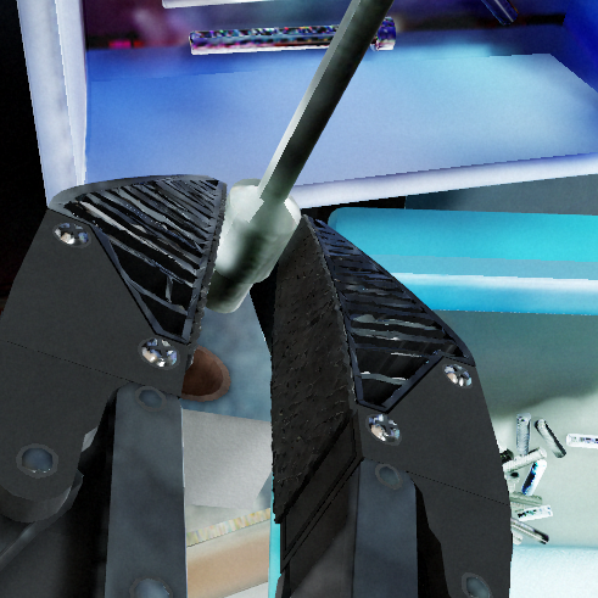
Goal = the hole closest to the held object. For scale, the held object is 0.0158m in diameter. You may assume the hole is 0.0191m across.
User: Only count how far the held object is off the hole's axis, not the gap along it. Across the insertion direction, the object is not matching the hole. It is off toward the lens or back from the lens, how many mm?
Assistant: Back from the lens, 3.3 mm.
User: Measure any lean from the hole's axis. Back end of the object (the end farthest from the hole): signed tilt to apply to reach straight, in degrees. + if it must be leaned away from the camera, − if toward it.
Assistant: 16°
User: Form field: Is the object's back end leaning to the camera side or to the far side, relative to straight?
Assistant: The back end leans 16° to the camera side.
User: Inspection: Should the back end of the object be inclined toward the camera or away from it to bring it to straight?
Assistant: The back end should be inclined 16° away from the camera.
